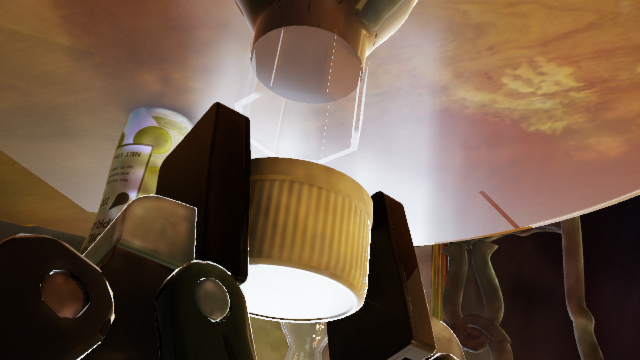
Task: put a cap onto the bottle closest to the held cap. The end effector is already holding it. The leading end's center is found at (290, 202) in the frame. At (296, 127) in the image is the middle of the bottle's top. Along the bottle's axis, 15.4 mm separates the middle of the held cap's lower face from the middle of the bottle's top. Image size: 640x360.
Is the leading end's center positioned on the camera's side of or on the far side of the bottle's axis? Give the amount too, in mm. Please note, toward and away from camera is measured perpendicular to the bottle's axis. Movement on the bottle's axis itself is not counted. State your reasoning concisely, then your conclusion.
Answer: Leading end at (290, 202), bottle at (296, 127)
Gap along the axis ≈ 15.4 mm
Pushed straight on, it lands at (300, 139)
Its miss has a component of 11.1 px away from the camera
Scale that way ≈ 2.7 px/mm
Offset = 11.1 / 2.7 = 4.1 mm
Answer: far side, 4.1 mm
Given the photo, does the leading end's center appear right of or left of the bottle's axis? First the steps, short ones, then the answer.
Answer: Leading end at (290, 202), bottle at (296, 127)
Gap along the axis ≈ 15.4 mm
Pushed straight on, it lands at (300, 139)
Its miss has a component of 5.8 px right
Scale that way ≈ 4.72 px/mm
Offset = 5.8 / 4.72 = 1.2 mm
Answer: right
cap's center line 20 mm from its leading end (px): (276, 296)
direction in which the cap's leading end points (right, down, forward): [0.10, -0.85, 0.51]
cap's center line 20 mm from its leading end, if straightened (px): (274, 296)
